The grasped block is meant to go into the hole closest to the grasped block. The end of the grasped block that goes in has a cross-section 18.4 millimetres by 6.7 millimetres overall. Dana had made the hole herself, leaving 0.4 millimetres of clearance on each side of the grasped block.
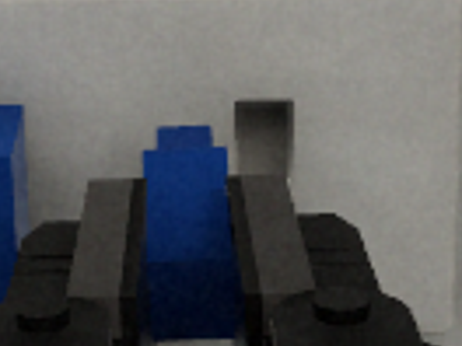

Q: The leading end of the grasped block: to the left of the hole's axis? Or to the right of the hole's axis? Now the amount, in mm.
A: 10.1 mm left
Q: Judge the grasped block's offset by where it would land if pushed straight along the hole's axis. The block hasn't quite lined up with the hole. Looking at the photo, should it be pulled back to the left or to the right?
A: It should be pulled back to the right.
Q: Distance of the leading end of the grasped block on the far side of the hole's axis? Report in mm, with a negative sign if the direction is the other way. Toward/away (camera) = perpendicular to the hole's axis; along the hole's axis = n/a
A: -3.6
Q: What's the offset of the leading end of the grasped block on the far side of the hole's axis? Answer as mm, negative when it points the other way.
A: -3.6
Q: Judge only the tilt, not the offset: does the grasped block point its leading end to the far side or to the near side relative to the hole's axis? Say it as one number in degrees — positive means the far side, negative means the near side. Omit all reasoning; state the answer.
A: 0
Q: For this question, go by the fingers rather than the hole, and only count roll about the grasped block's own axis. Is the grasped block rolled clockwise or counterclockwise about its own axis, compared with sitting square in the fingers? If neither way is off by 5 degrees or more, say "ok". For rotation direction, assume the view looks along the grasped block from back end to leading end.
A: ok
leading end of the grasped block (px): [187, 194]
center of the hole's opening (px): [265, 168]
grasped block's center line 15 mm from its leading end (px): [190, 253]
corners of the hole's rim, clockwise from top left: [234, 102], [292, 100], [296, 233], [239, 234]
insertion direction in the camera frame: [0.09, -0.30, 0.95]
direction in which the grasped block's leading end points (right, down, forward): [0.08, -0.29, 0.95]
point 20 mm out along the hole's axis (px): [274, 241]
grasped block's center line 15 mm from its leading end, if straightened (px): [188, 254]
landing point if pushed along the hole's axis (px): [187, 147]
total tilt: 1 degree
